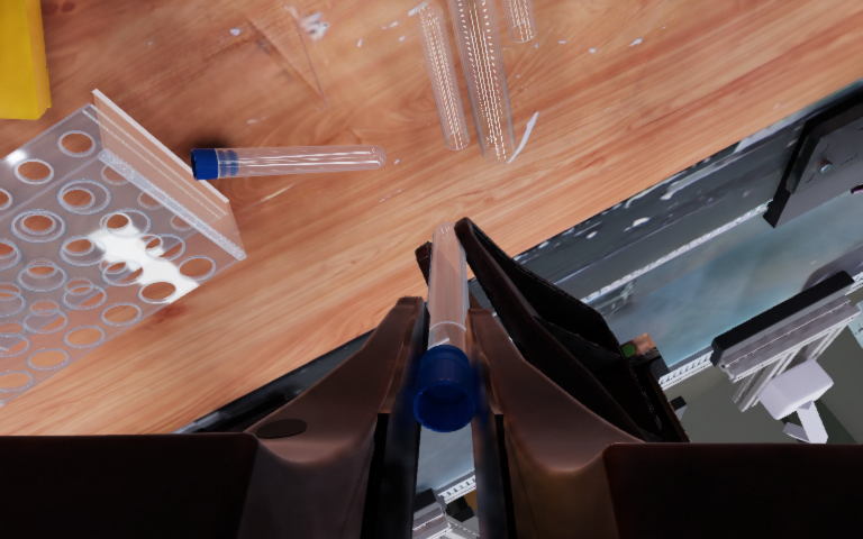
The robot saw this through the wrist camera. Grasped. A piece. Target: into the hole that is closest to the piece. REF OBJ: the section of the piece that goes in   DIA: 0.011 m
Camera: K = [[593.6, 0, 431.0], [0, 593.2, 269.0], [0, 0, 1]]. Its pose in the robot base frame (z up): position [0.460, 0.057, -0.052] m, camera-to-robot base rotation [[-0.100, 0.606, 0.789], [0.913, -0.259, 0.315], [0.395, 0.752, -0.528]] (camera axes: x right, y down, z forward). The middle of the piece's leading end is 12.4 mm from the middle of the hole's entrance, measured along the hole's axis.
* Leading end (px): x=444, y=361
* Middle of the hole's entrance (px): x=447, y=342
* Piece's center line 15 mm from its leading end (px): x=444, y=402
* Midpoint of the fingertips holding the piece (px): x=444, y=299
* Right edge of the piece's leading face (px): x=469, y=362
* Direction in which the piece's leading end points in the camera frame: [0.03, -0.41, 0.91]
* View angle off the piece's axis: 33°
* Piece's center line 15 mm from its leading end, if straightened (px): x=444, y=402
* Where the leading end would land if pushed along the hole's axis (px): x=445, y=333
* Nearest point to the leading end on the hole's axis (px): x=447, y=371
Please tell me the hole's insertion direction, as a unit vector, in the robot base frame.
[0.46, 0.42, -0.78]
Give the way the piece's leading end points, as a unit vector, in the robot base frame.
[0.46, 0.42, -0.78]
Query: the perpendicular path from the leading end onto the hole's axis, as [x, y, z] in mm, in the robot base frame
[2.3, 0.2, 1.5]
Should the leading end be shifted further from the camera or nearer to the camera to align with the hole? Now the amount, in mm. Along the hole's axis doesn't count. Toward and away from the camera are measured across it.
Further, 2.7 mm
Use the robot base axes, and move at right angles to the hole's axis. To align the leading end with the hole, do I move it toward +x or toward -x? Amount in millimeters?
+x, 2.3 mm
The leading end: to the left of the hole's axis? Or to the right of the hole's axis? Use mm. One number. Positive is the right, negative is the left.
-0.6
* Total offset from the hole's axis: 2.7 mm
